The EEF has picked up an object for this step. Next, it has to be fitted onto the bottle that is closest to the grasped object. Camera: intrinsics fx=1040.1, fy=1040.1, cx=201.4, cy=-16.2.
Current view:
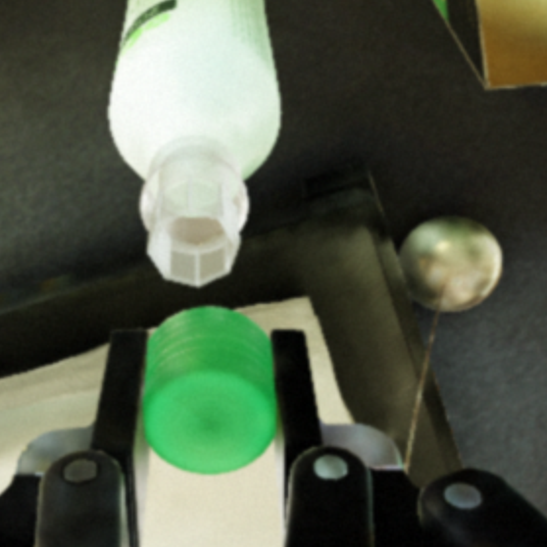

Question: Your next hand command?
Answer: Move the object 3.2 mm to the left and 5.5 mm toward the viewer. Then guide it straight on.
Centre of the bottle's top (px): (193, 247)
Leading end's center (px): (209, 356)
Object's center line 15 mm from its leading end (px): (209, 411)
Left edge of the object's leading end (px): (145, 356)
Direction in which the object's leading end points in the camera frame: [0.01, -0.33, 0.95]
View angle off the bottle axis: 33.2°
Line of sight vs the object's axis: 38.8°
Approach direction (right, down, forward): [0.00, -0.33, 0.95]
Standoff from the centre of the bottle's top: 28.9 mm
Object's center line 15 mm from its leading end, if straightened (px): (210, 411)
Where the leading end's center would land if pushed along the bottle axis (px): (208, 269)
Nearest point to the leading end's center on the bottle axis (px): (193, 332)
